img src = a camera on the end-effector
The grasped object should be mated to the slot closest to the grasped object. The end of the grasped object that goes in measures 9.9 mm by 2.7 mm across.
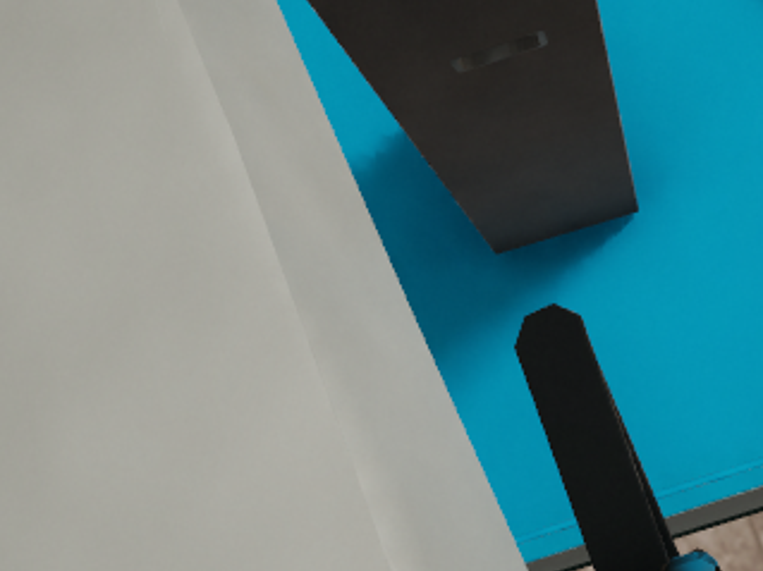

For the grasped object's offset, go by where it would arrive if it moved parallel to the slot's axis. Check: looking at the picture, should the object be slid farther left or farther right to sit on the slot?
Farther right

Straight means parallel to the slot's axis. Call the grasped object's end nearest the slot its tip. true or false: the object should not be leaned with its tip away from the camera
false

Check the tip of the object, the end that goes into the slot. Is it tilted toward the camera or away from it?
Toward the camera

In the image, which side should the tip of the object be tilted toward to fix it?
Right
